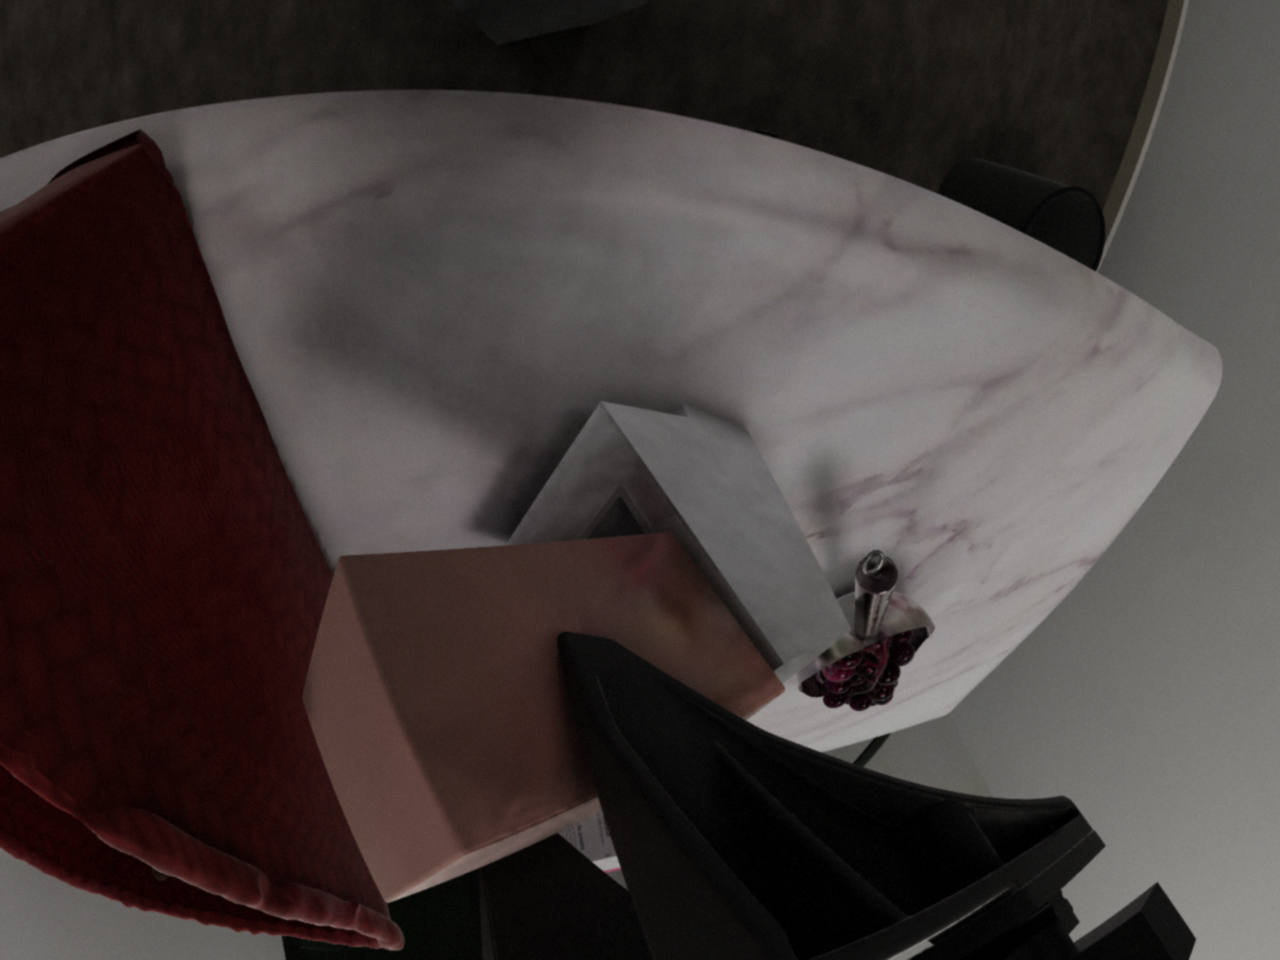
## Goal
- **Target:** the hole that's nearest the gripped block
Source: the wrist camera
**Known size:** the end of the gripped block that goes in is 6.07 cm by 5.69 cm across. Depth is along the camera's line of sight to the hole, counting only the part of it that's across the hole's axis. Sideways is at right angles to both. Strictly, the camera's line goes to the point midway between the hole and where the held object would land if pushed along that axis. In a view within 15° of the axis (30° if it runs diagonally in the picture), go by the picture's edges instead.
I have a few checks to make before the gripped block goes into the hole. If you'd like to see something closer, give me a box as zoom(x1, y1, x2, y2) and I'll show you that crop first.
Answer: zoom(360, 190, 1130, 960)
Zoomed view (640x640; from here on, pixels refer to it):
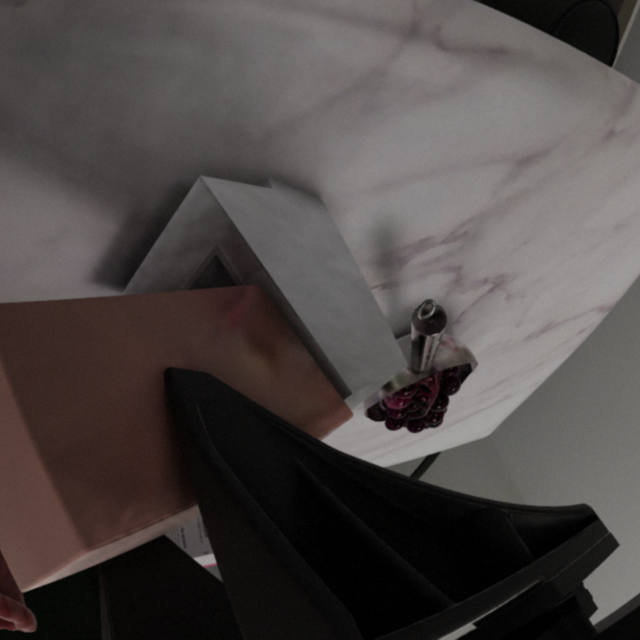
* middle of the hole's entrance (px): [210, 359]
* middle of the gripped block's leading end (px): [254, 394]
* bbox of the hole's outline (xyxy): [146, 253, 297, 453]
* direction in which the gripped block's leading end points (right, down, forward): [0.66, 0.01, 0.75]
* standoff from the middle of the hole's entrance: 1.0 mm
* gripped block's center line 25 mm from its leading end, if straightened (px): [205, 409]
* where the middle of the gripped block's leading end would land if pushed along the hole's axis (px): [256, 393]
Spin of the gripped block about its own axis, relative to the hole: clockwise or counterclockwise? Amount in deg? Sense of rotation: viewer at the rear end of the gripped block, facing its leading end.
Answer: 1° counterclockwise
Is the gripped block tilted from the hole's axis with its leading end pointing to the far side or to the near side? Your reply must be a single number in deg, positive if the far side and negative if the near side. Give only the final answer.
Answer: +1
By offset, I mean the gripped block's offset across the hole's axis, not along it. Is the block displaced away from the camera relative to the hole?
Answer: No
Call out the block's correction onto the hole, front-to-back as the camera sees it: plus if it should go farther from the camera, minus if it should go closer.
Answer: +19.7 mm
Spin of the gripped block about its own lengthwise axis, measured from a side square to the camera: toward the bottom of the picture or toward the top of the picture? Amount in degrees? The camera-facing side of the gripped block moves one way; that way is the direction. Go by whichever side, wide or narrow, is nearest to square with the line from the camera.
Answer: 17° up
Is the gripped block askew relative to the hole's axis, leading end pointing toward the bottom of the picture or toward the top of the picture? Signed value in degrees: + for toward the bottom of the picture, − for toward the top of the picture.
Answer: -2
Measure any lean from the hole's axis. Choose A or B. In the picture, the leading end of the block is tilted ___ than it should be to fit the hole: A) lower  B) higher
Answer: B
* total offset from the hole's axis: 26.3 mm
